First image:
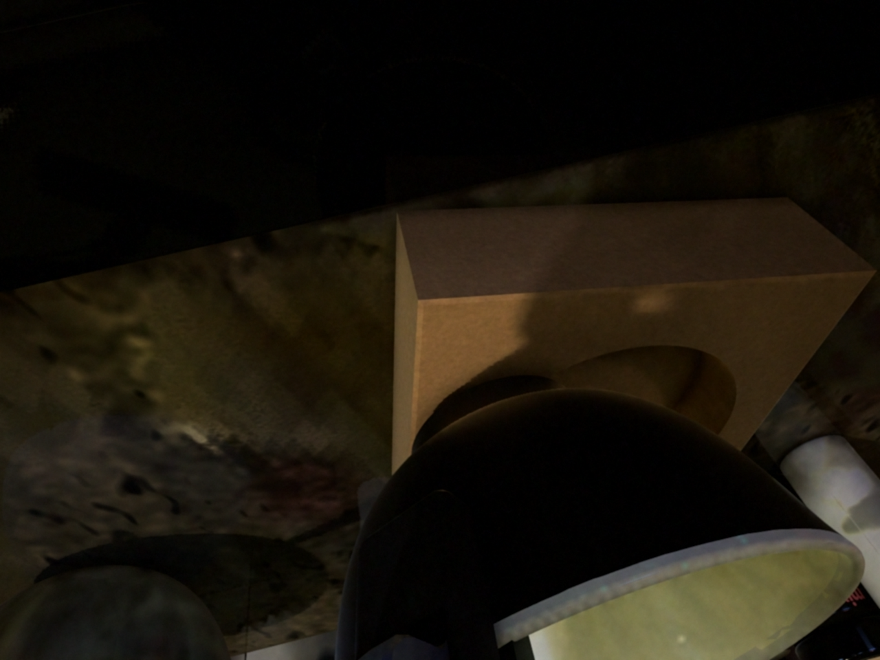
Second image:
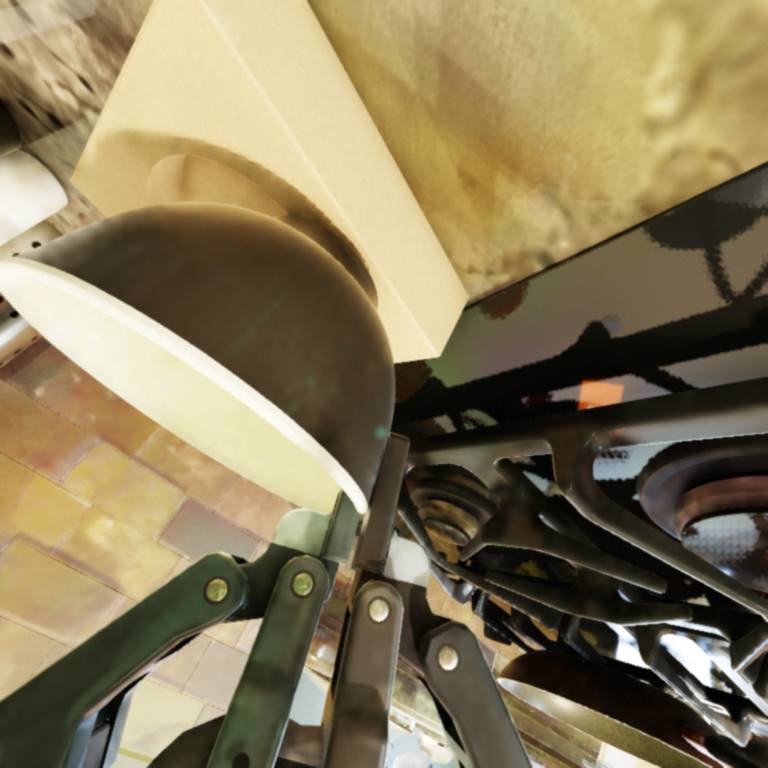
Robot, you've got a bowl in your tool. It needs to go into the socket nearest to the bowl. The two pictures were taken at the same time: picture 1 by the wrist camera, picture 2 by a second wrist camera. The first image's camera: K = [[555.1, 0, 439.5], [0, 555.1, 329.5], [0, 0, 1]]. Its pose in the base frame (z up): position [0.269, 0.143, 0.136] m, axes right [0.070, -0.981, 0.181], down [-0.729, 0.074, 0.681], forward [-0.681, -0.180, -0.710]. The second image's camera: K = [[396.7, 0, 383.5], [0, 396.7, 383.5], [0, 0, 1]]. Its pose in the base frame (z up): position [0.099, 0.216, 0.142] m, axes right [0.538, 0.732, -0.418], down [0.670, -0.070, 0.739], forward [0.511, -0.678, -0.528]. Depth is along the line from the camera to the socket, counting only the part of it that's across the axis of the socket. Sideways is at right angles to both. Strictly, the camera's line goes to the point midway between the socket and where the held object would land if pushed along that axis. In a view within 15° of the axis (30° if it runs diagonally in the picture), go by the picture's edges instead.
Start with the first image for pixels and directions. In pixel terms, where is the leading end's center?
(495, 437)
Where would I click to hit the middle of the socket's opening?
(603, 441)
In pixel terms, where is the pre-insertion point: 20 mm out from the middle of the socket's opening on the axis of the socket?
(629, 495)
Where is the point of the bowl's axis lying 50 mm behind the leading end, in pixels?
(568, 606)
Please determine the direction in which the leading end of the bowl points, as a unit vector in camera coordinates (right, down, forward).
[-0.27, -0.65, 0.72]
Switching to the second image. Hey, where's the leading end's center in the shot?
(317, 277)
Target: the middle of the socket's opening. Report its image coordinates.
(241, 266)
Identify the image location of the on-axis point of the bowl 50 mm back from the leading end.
(234, 378)
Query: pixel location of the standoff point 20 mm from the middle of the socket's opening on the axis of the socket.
(211, 295)
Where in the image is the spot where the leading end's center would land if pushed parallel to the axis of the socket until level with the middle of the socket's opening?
(323, 271)
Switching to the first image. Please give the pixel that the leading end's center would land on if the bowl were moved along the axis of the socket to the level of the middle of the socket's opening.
(492, 425)
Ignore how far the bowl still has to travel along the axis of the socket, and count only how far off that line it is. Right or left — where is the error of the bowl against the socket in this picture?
Left
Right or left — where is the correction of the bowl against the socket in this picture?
Right
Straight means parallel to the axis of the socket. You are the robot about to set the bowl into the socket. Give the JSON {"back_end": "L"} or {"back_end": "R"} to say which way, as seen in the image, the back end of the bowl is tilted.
{"back_end": "R"}
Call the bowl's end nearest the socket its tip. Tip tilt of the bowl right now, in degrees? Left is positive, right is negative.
+5.2°
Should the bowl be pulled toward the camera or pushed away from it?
pushed
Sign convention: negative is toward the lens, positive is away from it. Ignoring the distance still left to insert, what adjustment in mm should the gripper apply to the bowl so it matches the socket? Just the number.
31.2
